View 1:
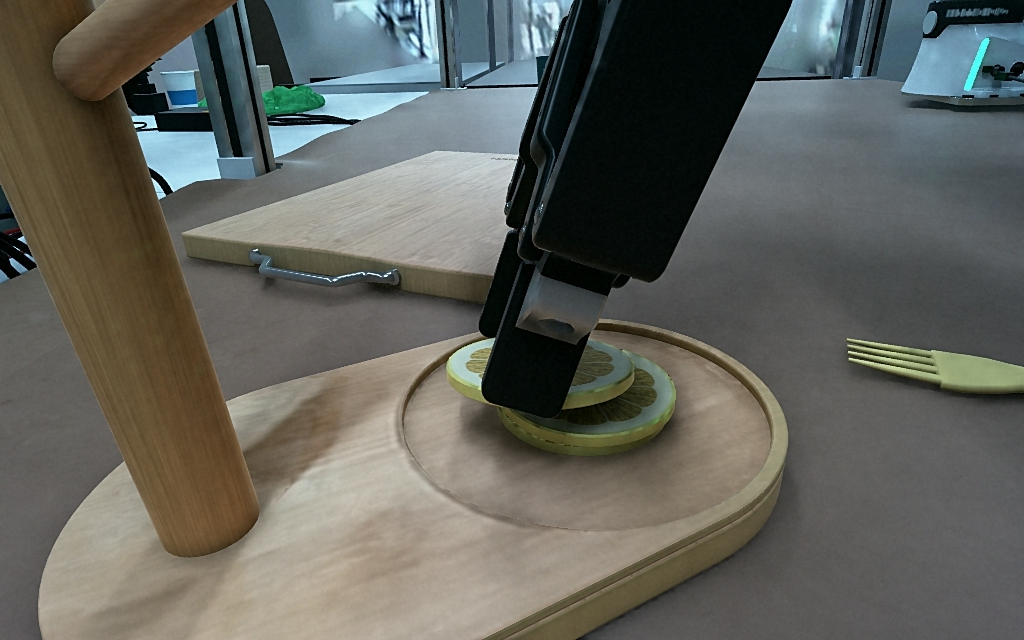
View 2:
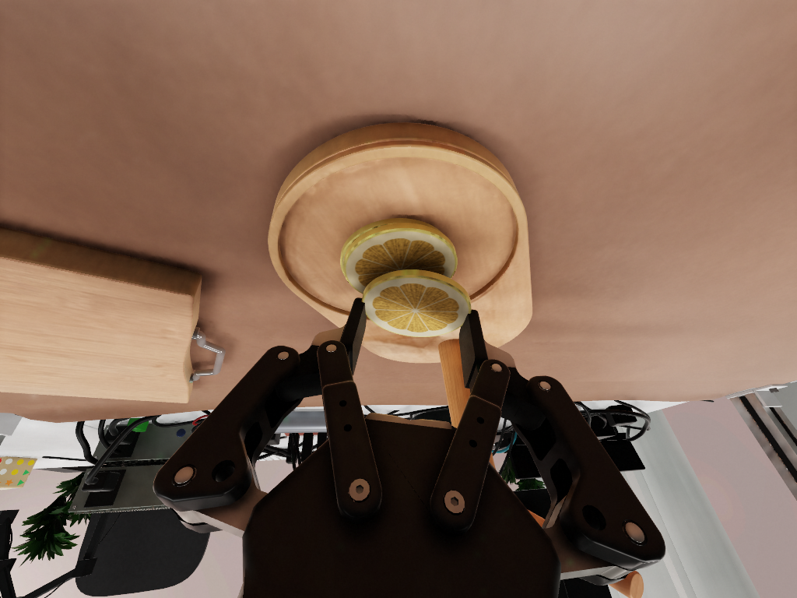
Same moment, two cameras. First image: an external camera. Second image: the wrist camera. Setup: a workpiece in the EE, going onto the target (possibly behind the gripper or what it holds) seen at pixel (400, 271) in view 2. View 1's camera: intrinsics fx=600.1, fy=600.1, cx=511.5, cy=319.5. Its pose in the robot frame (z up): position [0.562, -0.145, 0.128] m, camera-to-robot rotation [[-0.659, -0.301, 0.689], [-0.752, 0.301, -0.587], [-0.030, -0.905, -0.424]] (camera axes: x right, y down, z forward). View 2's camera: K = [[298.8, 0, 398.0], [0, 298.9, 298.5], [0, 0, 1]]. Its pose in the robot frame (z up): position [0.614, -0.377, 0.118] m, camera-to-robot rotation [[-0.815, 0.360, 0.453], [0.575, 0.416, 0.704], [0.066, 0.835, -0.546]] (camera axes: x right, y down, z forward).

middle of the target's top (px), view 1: (586, 383)
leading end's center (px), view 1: (539, 373)
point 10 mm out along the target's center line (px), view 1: (587, 357)
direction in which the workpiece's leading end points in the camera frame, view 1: [0.01, 0.97, 0.26]
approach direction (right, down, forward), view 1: [0.03, 0.90, 0.42]
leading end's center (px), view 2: (415, 304)
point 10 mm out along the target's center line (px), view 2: (402, 287)
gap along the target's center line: 10.0 mm
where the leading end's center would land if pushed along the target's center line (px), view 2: (414, 289)
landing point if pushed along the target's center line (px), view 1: (540, 400)
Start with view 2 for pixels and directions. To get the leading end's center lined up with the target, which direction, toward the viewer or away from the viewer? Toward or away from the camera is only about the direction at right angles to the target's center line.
toward
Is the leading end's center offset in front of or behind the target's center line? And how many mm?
behind, 17.4 mm
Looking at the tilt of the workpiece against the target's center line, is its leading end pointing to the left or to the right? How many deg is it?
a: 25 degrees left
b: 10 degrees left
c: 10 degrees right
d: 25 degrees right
c
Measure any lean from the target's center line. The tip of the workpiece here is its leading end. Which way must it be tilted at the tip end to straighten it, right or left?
left
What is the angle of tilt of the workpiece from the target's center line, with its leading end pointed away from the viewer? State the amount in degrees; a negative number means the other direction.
3
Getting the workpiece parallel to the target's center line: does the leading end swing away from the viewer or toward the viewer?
toward
